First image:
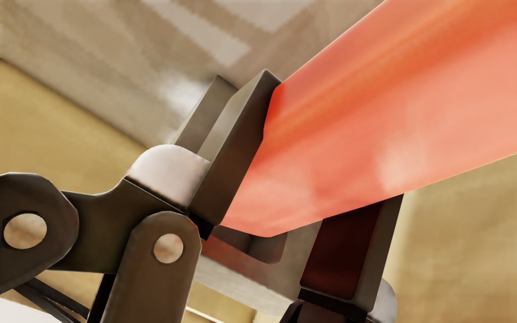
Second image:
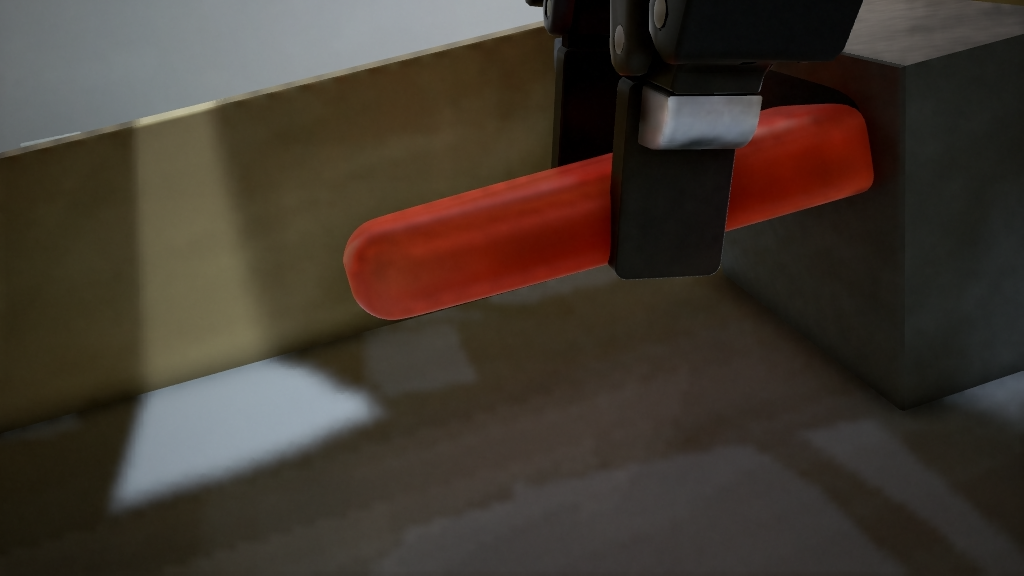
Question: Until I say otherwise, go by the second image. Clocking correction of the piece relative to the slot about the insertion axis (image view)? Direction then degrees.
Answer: CW 13 deg
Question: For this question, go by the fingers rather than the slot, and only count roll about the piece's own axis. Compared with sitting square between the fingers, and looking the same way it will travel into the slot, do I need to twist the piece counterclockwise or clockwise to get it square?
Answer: clockwise
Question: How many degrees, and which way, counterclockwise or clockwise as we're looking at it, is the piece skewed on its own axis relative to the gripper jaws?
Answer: 12 degrees counterclockwise
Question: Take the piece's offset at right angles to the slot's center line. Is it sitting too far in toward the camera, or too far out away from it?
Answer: Too far in toward the camera
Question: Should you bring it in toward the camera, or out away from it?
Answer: Out away from it
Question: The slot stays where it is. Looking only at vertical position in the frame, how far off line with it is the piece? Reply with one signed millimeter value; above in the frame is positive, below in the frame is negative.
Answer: -5.6 mm
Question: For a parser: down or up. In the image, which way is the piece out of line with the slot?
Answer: down
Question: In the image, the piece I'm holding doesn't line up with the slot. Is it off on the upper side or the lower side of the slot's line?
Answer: lower
